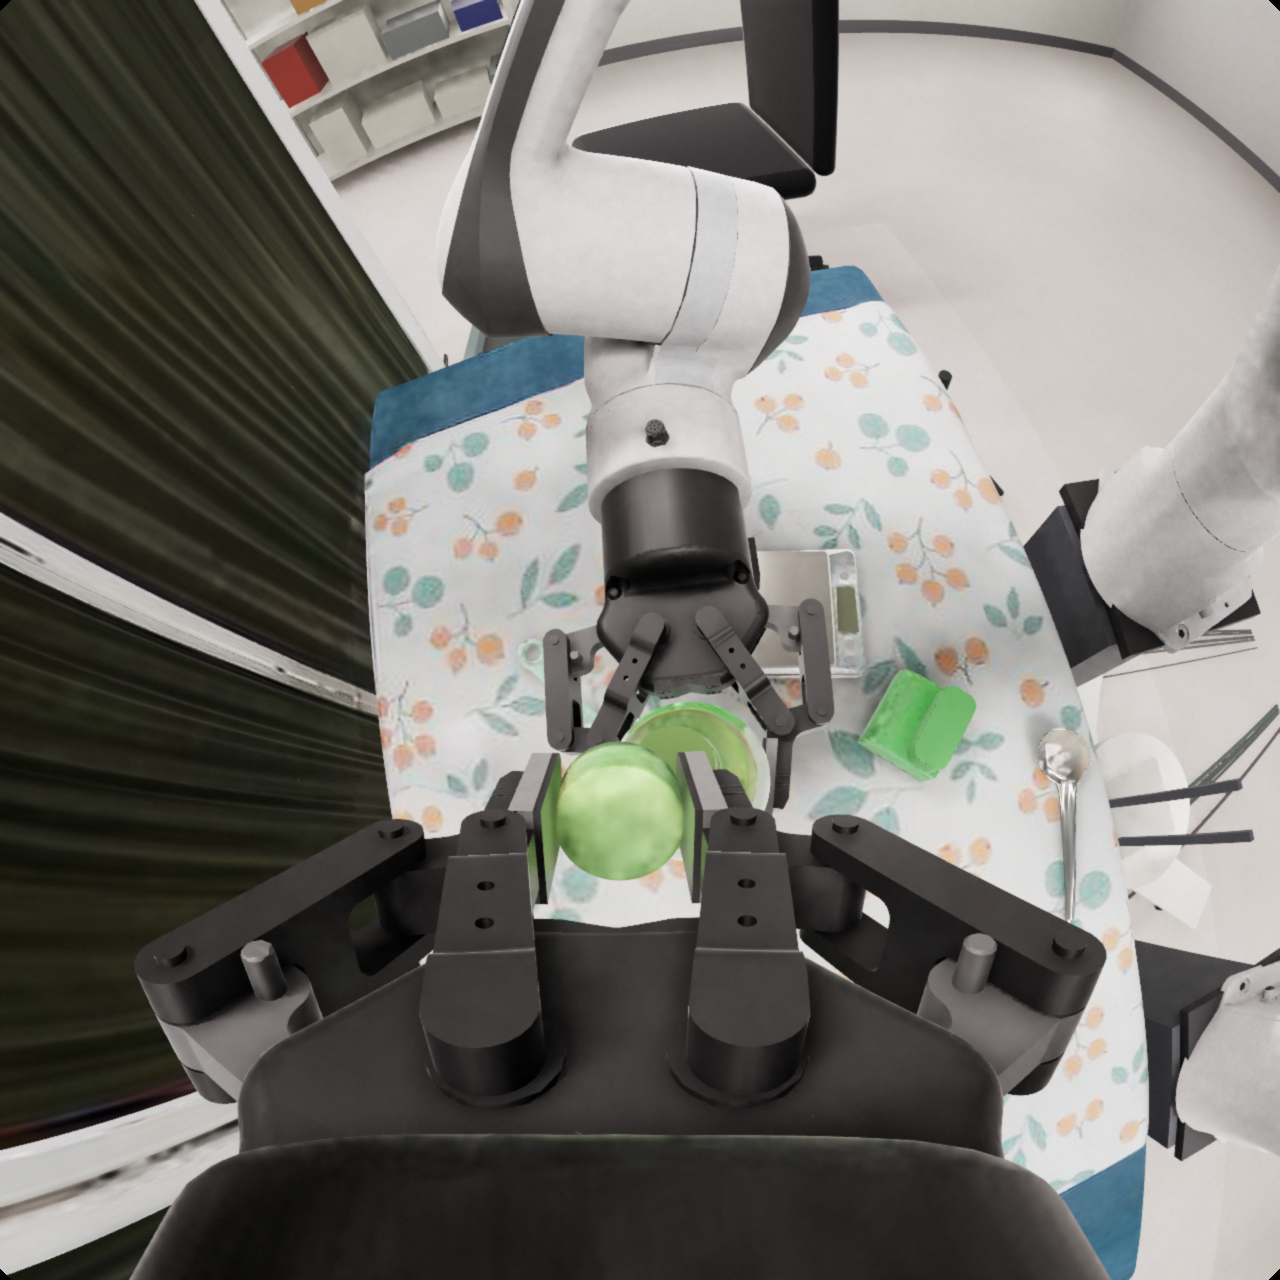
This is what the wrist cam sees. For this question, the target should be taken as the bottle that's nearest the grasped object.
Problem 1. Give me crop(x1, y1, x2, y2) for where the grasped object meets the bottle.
crop(530, 690, 760, 920)
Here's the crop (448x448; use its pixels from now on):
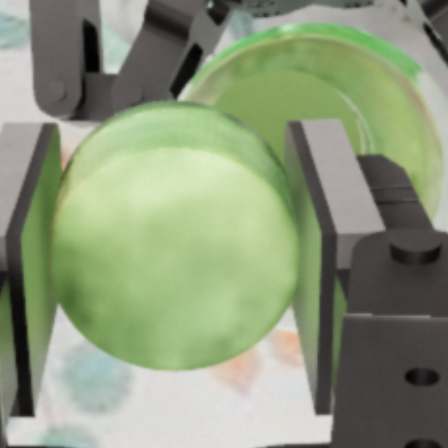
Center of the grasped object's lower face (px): (174, 211)
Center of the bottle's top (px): (279, 149)
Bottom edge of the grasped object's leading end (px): (173, 315)
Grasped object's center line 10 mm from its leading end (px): (174, 242)
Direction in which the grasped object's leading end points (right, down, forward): [-0.03, -0.13, 0.99]

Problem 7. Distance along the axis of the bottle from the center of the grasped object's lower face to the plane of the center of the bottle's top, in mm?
Can't tell exactly when looking along the axis: roughly 25 to 44 mm. A side view would settle it.
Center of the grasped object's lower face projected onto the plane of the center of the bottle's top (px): (215, 220)

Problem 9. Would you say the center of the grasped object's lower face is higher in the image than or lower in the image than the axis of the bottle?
Lower

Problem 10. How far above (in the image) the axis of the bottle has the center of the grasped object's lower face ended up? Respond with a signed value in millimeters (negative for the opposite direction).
-11.0

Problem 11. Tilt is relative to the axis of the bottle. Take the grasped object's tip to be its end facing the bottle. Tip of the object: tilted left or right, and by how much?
Left by 11°

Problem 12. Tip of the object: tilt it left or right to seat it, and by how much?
Right by 11°

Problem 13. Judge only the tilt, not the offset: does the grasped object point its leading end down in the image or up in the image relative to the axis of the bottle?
Up

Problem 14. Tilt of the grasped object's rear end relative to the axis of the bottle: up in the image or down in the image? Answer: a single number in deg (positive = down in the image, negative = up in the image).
+25

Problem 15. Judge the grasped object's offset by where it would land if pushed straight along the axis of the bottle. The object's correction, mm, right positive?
10.1 mm
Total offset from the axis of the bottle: 14.9 mm
